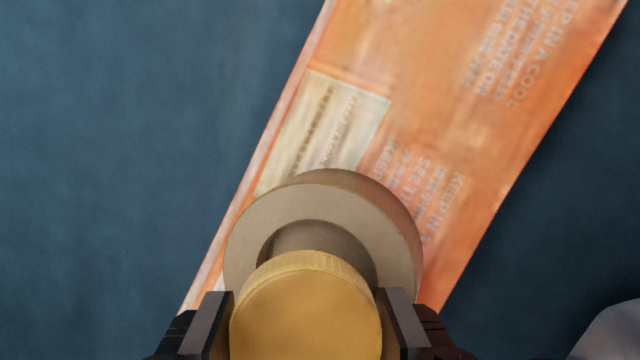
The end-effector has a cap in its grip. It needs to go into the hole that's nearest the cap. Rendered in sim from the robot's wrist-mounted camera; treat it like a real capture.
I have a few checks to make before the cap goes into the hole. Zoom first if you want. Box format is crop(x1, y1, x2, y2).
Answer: crop(190, 90, 460, 360)
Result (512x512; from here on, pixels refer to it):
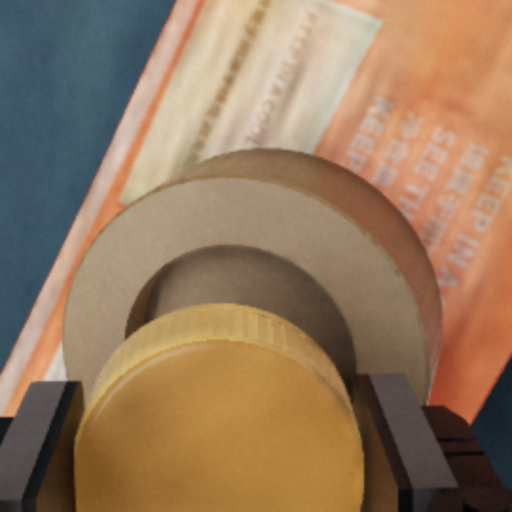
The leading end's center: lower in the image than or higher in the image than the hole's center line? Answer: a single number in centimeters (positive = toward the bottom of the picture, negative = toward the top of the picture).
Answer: 0.0
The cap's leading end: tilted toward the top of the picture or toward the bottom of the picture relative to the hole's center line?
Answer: down
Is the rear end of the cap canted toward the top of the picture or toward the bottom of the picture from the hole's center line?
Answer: up
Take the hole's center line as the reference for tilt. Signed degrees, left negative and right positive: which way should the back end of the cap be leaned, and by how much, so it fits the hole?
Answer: -16°
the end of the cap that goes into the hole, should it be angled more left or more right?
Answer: right
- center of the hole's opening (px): (237, 361)
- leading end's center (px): (219, 433)
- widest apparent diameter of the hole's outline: 242 px
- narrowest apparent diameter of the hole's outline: 217 px
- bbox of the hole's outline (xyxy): [124, 245, 356, 473]
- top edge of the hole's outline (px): (236, 244)
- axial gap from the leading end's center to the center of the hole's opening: 2.8 cm
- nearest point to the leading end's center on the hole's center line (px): (187, 427)
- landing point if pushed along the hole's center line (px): (265, 365)
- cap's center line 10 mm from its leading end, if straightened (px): (199, 463)
